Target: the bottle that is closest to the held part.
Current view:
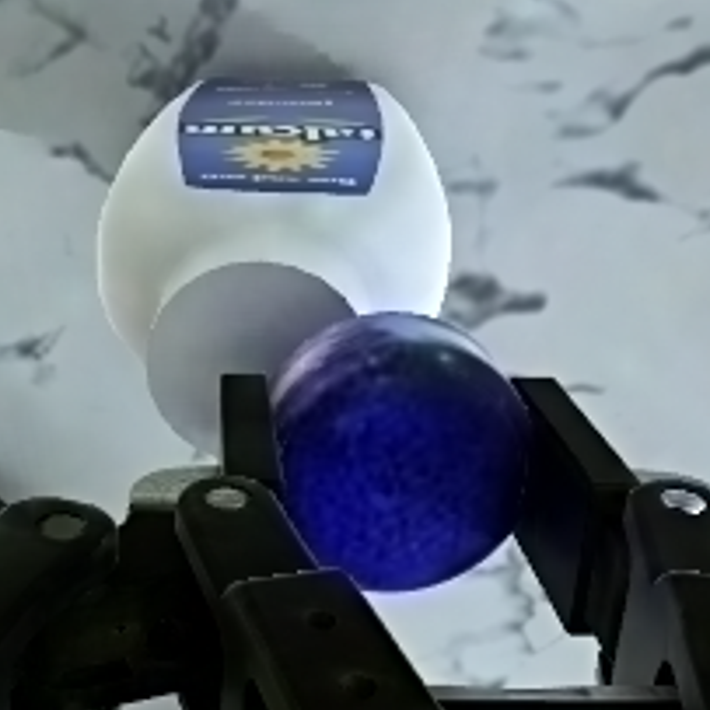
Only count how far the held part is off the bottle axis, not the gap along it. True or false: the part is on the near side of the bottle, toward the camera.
False
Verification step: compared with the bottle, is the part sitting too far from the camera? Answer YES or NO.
YES
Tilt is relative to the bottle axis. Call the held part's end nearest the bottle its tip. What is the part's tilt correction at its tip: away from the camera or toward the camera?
The tip needs 3° toward the camera.
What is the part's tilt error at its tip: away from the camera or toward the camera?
The tip is off by 3° away from the camera.
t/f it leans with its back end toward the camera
true
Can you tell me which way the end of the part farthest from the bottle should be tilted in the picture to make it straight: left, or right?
Left
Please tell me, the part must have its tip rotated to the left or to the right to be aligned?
To the right.
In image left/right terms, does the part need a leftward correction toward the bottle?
Yes
